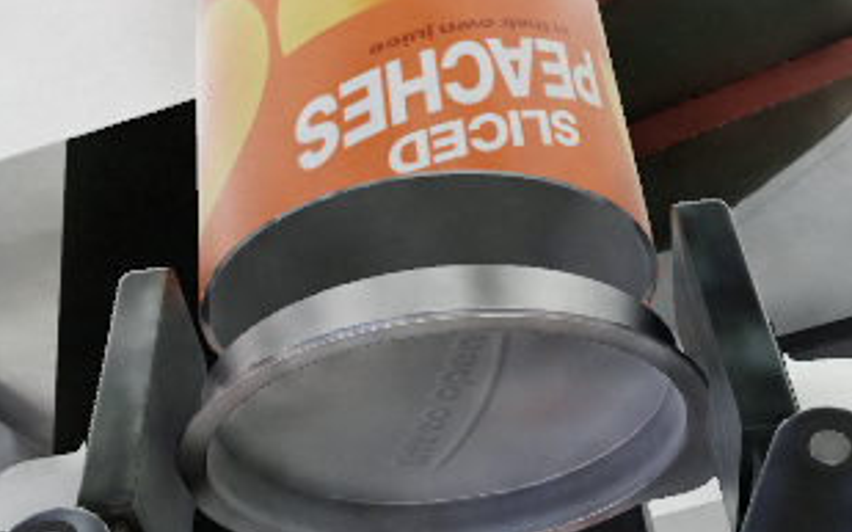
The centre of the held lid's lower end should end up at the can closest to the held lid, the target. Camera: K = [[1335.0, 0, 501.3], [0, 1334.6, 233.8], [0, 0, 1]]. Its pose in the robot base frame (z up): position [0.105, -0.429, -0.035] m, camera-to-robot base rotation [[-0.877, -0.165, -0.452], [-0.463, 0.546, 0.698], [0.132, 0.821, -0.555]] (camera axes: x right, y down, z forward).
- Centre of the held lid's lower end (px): (444, 399)
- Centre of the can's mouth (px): (433, 303)
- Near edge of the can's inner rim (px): (417, 172)
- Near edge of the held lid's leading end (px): (428, 267)
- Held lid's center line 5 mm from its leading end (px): (448, 434)
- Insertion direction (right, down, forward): [-0.13, -0.82, 0.55]
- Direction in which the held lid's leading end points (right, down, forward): [-0.12, -0.81, 0.57]
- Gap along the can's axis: 19.6 mm
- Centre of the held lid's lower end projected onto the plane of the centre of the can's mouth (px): (428, 269)
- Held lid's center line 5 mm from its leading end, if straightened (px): (448, 434)
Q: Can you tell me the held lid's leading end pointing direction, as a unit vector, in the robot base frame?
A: [-0.02, 0.01, -1.00]
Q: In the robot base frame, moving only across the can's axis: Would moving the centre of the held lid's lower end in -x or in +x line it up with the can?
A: -x
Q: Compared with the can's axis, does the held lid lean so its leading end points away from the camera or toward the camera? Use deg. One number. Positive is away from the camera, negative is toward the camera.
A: 1.1
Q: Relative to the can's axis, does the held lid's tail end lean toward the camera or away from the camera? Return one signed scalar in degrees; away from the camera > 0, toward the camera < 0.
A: -1.1
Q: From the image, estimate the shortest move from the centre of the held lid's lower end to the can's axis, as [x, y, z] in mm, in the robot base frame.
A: [-4.4, 7.8, 0.0]
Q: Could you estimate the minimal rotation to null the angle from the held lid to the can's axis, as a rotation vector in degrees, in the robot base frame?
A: [-1, -1, 0]
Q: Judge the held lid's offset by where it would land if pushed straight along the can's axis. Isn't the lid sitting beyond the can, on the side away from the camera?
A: No
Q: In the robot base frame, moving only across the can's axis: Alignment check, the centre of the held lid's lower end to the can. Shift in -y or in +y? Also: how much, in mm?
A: +y, 7.8 mm
